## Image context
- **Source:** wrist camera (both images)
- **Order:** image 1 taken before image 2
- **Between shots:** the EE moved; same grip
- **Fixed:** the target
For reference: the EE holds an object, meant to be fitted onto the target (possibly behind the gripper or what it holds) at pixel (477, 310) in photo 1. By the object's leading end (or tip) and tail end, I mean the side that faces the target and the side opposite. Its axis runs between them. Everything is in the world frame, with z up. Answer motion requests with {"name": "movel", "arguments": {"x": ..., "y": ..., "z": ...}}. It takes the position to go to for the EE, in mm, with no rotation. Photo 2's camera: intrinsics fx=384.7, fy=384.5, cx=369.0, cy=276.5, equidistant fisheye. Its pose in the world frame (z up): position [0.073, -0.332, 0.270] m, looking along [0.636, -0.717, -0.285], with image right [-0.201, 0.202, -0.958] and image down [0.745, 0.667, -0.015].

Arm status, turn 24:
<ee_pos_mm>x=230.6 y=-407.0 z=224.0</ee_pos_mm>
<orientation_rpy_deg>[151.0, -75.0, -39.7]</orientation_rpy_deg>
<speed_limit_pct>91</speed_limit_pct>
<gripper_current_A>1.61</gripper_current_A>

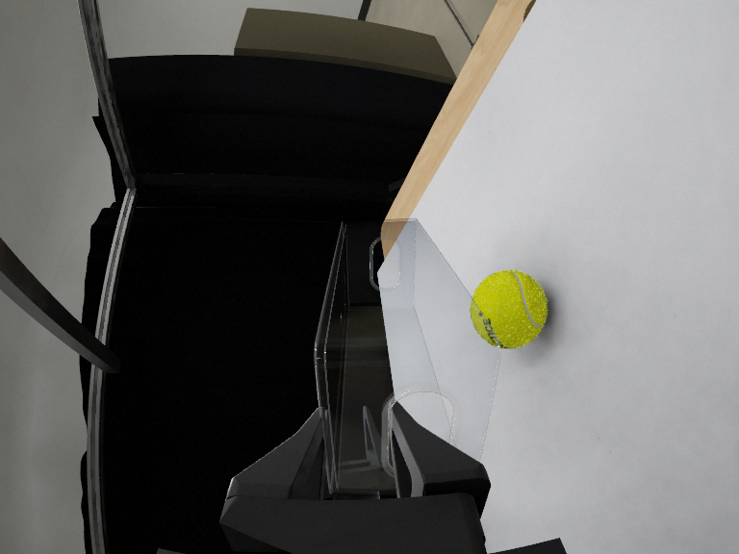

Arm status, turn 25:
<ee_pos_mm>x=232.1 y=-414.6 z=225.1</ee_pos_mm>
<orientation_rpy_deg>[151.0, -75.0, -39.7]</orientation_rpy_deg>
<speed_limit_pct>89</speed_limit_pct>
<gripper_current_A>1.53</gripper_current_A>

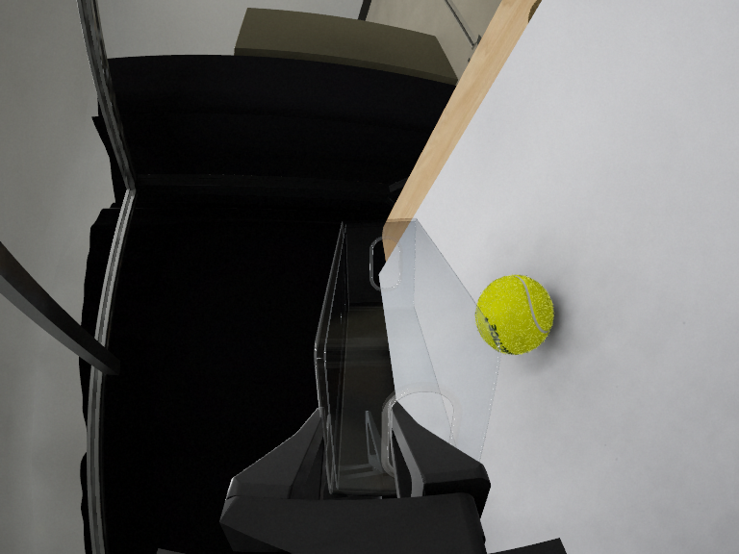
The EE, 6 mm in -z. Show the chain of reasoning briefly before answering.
Now at x=232.1 y=-414.6 z=225.1
Move by x=0.0 y=0.0 z=-6.0
x: 232.1 + 0.0 = 232.1
y: -414.6 + 0.0 = -414.6
z: 225.1 - 6.0 = 219.1
Answer: {"name": "movel", "arguments": {"x": 232.1, "y": -414.6, "z": 219.1}}
